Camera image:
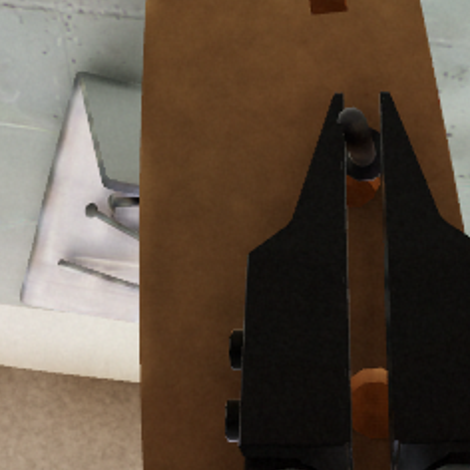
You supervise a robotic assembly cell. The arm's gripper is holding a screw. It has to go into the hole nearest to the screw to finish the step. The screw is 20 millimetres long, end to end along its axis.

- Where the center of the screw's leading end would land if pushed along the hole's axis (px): (364, 186)
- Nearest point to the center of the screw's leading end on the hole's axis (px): (346, 147)
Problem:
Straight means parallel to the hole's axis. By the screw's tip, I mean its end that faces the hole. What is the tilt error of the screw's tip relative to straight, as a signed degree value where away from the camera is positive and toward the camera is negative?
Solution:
+13°
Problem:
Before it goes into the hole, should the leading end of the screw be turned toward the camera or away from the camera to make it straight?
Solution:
toward
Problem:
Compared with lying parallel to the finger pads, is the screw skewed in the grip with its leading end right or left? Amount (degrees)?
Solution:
Right, 1 deg
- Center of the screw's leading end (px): (363, 156)
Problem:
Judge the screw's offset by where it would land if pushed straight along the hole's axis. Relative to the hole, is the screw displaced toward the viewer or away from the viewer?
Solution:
Toward the viewer
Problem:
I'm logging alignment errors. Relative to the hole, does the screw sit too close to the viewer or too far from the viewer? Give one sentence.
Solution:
It sits too close to the viewer.
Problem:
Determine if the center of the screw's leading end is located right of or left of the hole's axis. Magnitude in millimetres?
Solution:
Right, 2.8 mm
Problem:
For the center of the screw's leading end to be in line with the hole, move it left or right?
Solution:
Left
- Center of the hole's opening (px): (348, 177)
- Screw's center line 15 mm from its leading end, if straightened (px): (360, 112)
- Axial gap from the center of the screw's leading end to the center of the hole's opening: 12.2 mm
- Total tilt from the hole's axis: 13 deg
